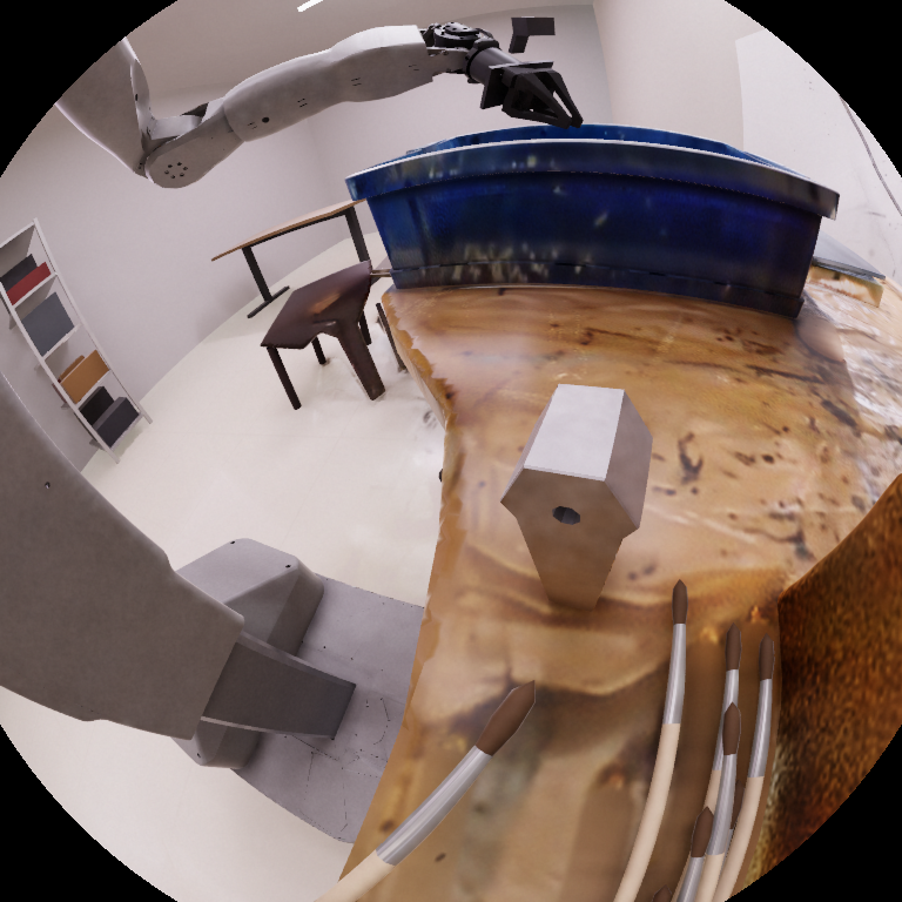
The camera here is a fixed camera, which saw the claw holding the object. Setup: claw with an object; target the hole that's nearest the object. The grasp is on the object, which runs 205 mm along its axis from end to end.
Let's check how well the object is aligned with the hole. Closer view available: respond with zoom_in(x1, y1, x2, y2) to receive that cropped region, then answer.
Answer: zoom_in(350, 450, 740, 840)
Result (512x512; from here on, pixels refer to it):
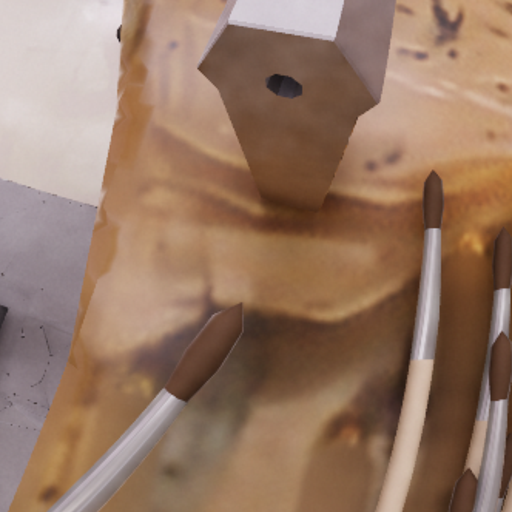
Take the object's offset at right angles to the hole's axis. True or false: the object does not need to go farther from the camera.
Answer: True
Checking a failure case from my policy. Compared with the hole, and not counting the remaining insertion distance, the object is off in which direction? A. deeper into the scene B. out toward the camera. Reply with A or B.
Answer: A
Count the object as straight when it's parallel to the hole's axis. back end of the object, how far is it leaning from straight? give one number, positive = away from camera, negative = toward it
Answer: +6°
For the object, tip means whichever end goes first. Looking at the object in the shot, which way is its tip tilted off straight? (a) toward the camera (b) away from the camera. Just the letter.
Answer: a
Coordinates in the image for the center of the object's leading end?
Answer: (242, 301)
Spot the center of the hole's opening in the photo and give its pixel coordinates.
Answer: (284, 86)
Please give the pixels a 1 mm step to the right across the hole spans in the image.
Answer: 5.8
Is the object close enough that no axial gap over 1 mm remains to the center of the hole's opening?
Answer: No
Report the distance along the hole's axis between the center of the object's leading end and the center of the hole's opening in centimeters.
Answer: 3.46 cm
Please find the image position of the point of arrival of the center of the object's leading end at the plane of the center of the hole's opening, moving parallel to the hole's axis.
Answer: (309, 120)
